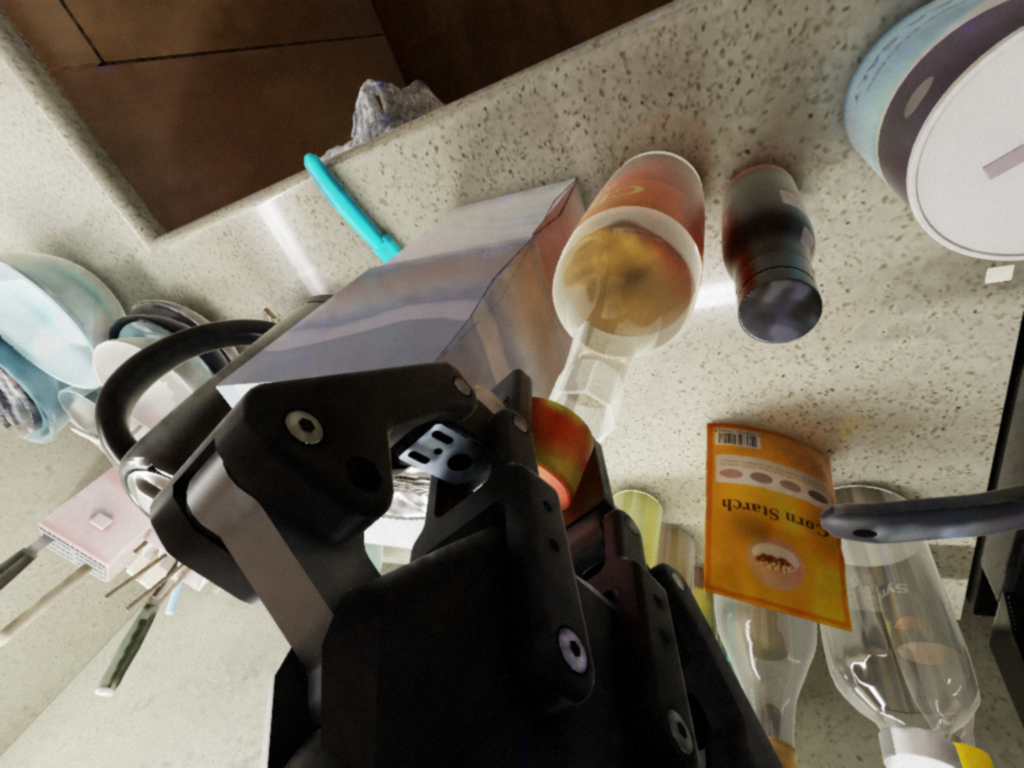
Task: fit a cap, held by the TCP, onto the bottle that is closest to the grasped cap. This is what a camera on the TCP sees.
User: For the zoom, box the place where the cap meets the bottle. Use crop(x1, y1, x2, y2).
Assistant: crop(490, 300, 690, 500)
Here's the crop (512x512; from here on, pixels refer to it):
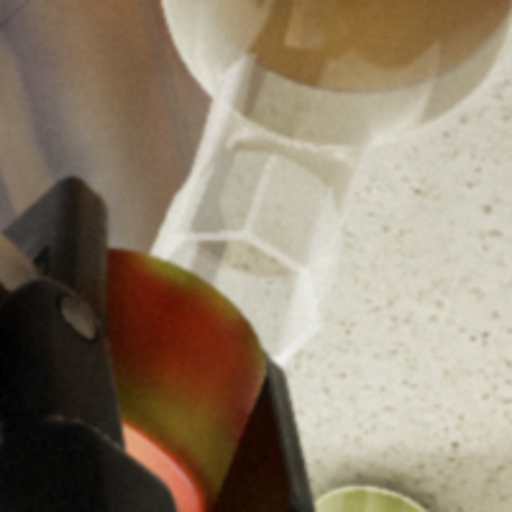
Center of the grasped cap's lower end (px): (154, 328)
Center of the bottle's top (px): (230, 300)
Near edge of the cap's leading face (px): (174, 259)
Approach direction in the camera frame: [0.32, -0.60, 0.74]
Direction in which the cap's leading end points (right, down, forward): [0.43, -0.69, 0.58]
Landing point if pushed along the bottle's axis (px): (180, 264)
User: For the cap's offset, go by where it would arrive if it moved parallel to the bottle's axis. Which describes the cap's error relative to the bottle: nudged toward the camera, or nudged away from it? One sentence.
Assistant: It's nudged toward the camera.
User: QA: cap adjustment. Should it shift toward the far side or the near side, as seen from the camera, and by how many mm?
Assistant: Far side, 3.1 mm
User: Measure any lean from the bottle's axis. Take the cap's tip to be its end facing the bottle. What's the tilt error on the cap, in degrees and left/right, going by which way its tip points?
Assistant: 5° right
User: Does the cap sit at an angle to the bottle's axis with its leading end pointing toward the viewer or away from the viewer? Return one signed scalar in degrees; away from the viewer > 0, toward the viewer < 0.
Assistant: -11
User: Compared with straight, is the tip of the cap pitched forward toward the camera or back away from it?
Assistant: The tip is pitched forward toward the camera.
